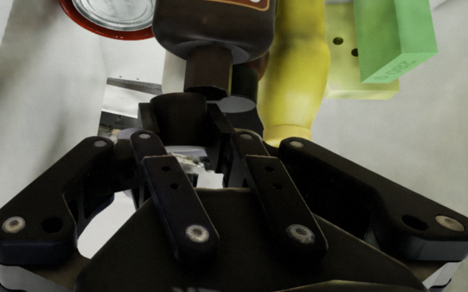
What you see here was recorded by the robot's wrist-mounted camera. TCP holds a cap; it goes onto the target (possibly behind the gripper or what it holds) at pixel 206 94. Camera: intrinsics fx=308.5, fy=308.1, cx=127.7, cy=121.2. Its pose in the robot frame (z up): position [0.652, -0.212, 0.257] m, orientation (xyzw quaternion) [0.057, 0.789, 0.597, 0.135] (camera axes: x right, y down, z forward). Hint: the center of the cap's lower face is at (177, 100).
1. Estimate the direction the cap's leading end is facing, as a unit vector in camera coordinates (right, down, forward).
[0.01, -0.98, 0.20]
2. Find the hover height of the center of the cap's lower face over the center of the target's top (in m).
0.0058
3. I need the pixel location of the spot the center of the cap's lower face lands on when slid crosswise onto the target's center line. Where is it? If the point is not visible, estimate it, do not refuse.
(205, 104)
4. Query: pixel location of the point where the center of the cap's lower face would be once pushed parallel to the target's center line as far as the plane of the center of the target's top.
(178, 90)
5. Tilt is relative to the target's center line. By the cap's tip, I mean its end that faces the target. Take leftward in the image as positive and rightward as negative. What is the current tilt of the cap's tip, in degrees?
7.3°
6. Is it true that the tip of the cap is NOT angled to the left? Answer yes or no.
no
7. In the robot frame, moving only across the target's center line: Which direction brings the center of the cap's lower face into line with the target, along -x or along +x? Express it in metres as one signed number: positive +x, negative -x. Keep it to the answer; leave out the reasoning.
-0.0146
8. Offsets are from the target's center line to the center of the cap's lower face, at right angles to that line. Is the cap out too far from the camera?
No
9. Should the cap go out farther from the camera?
Yes
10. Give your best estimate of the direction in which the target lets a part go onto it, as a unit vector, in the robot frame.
[0.00, 0.00, -1.00]
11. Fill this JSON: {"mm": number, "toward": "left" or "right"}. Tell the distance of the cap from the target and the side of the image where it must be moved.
{"mm": 14.9, "toward": "right"}
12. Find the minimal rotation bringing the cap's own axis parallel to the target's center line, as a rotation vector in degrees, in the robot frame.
[5, 7, 0]
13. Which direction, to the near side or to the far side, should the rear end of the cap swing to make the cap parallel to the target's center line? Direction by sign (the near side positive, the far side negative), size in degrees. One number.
+4.6
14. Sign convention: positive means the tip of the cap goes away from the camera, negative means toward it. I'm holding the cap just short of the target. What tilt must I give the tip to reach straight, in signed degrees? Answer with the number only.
4.6
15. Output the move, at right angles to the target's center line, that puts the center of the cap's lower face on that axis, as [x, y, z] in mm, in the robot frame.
[-14.6, 3.9, 0.0]
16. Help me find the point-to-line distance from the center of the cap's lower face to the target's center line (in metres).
0.0151
